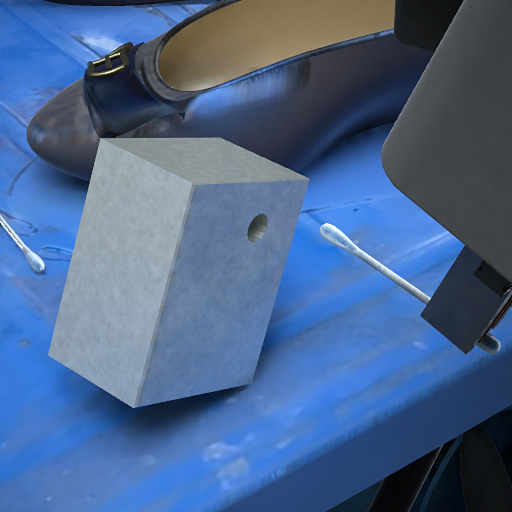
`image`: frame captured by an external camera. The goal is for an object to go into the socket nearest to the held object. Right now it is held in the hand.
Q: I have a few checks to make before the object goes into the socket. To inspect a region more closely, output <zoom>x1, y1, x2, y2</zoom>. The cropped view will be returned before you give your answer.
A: <zoom>200, 70, 460, 330</zoom>
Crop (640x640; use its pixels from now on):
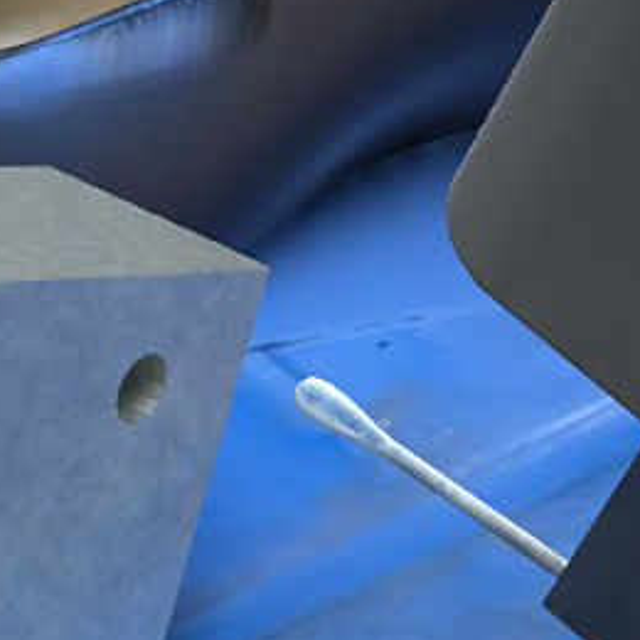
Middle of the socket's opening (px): (141, 388)
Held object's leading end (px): (301, 388)
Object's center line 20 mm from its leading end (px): (414, 466)
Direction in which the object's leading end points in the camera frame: [-0.60, -0.45, 0.67]
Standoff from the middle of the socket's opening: 25.0 mm
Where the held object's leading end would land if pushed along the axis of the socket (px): (140, 310)
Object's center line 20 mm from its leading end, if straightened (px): (438, 453)
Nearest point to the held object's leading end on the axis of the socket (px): (301, 467)

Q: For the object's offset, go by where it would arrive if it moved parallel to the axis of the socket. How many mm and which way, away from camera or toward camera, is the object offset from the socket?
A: 7.5 mm toward the camera.

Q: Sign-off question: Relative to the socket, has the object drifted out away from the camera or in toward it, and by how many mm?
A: In toward the camera, 7.5 mm

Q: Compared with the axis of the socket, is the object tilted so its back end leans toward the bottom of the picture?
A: Yes

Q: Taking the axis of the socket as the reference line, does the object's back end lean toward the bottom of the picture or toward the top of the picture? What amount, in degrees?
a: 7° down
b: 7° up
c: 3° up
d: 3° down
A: a

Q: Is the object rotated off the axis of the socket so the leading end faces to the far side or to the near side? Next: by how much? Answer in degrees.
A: Far side, 8°

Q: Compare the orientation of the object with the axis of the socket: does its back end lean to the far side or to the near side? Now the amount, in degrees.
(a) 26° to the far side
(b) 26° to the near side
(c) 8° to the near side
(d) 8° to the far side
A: c
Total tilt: 11°
